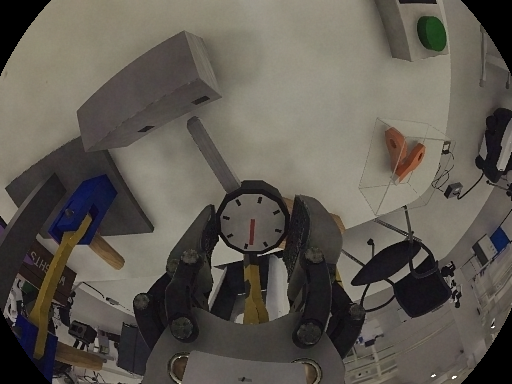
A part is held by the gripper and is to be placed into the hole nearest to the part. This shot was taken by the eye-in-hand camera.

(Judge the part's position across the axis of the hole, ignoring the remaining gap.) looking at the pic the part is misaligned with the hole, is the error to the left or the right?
to the left

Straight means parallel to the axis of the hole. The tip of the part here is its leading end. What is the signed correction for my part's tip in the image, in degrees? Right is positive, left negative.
11°

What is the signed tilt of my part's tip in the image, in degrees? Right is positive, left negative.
-11°
